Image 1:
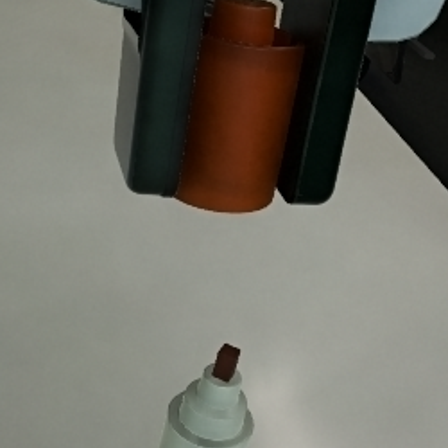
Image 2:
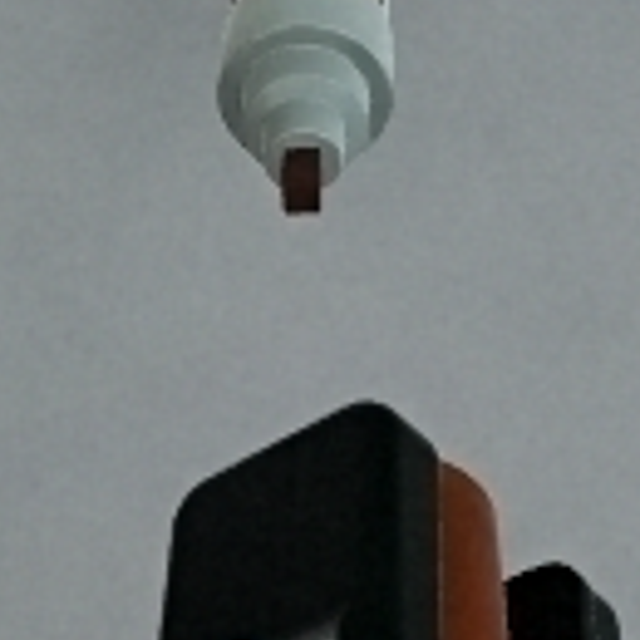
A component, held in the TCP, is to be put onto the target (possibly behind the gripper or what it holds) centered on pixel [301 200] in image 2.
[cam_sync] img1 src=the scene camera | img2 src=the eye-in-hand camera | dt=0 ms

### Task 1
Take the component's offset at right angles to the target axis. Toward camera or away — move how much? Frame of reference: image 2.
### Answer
7.0 mm toward the camera.

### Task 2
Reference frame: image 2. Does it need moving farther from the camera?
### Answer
No.

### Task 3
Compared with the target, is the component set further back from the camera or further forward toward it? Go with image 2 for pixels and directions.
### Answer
Further back

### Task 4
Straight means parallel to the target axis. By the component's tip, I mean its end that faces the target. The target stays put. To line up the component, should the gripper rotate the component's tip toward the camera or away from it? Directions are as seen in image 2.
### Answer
Rotate the tip 6° away from the camera.

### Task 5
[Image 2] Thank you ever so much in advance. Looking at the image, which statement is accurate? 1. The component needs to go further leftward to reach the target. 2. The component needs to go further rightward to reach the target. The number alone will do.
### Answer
1

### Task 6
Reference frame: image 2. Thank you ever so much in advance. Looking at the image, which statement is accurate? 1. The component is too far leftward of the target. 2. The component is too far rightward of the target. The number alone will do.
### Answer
2

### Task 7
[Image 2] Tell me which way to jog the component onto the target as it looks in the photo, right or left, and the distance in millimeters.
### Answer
Left, 7.6 millimeters
